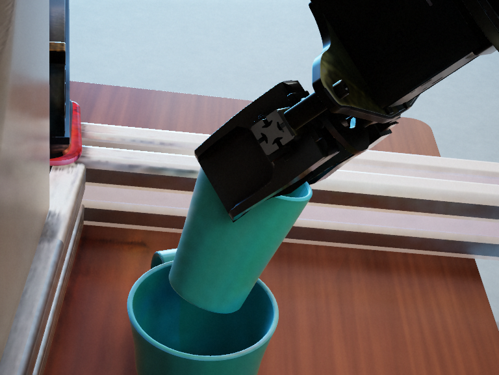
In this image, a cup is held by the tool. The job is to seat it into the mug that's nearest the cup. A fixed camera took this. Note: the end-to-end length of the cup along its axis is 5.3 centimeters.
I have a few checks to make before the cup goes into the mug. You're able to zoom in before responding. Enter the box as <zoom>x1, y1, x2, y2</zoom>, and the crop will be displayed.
<zoom>30, 105, 300, 375</zoom>
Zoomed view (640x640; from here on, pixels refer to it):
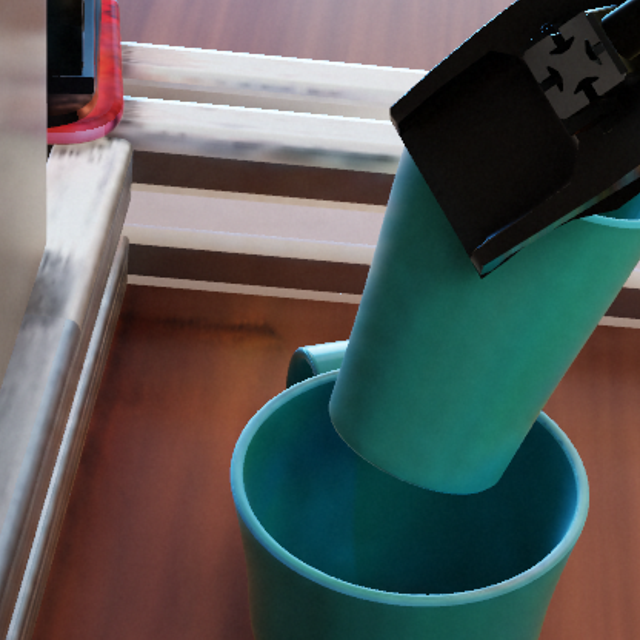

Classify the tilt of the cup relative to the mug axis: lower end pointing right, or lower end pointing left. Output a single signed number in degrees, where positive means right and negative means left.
-16

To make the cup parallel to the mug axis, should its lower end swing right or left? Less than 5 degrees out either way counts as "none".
right

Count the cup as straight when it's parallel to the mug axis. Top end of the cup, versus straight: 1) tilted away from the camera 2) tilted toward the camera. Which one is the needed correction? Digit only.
2

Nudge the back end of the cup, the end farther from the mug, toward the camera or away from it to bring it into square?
Toward the camera

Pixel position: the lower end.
(413, 441)

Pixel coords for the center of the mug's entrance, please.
(411, 473)

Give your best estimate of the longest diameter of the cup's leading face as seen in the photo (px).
187 px

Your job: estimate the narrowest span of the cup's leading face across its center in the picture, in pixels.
83 px

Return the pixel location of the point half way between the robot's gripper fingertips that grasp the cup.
(492, 183)

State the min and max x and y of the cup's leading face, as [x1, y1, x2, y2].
[326, 389, 500, 497]

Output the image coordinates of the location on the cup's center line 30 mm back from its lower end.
(486, 282)

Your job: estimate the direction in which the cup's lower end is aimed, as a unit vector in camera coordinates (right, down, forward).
[-0.39, 0.86, 0.33]

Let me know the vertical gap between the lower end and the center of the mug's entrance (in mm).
7 mm

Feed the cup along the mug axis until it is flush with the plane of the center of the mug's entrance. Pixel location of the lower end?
(410, 474)

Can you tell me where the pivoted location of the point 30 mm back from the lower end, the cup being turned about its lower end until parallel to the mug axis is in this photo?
(432, 290)
